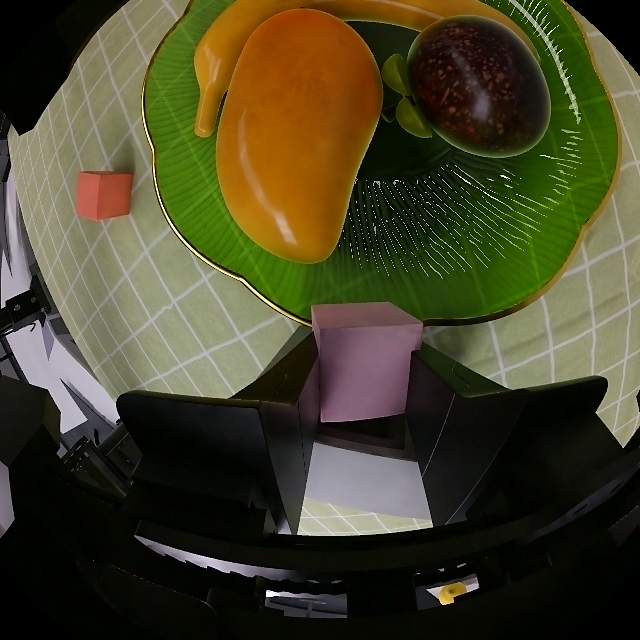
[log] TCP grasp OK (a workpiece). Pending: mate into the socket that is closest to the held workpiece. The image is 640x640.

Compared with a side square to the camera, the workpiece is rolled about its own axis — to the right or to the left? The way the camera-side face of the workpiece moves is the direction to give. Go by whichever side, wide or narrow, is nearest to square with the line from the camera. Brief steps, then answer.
Across its leading end, its midline runs from x=316, y=398 to x=397, y=391
Square to the camera, that would run from x=317, y=393 to x=399, y=395
So it's rolled about 13° to the right
So: Right

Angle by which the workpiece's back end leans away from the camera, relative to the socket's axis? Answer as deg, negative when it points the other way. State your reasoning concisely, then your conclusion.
If it were straight, the workpiece would be seen about 51° from end-on
It's seen about 59° from end-on
Its back end leans 59 - 51 = 8° further from the camera, so its leading end points nearer to the camera
So: 8

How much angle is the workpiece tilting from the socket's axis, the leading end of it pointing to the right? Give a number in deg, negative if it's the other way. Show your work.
Leading end at x=358, y=395
30 mm back along its center line: x=360, y=322
If it were straight, that would be at x=369, y=327
The difference has a component of 10.4 px to the left
At about 2.83 px/mm, that's 10.4 / 2.83 = 3.7 mm
Its back end leans asin(3.7 / 30) = 7° that way, so its leading end points to the right
So: 7

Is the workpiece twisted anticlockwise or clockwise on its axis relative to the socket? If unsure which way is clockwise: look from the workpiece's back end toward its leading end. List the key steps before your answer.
Across its leading end, its midline runs from x=316, y=398 to x=397, y=391
Matched to the socket, that would run from x=318, y=391 to x=399, y=398
So it's rolled about 20° anticlockwise
So: Anticlockwise

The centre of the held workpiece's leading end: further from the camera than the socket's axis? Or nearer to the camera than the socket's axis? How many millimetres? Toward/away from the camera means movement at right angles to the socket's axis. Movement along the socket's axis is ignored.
3.0 mm nearer

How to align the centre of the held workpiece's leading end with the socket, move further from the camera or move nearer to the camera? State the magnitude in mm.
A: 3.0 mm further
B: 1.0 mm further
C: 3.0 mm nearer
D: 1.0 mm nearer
A
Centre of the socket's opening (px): x=356, y=401
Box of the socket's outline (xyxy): [303, 370, 397, 440]
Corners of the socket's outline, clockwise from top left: x=326, y=370, x=397, y=384, x=394, y=440, x=303, y=421
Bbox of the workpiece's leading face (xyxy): [314, 373, 412, 424]
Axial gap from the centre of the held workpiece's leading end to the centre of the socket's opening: 6.2 mm
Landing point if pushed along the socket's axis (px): x=356, y=406
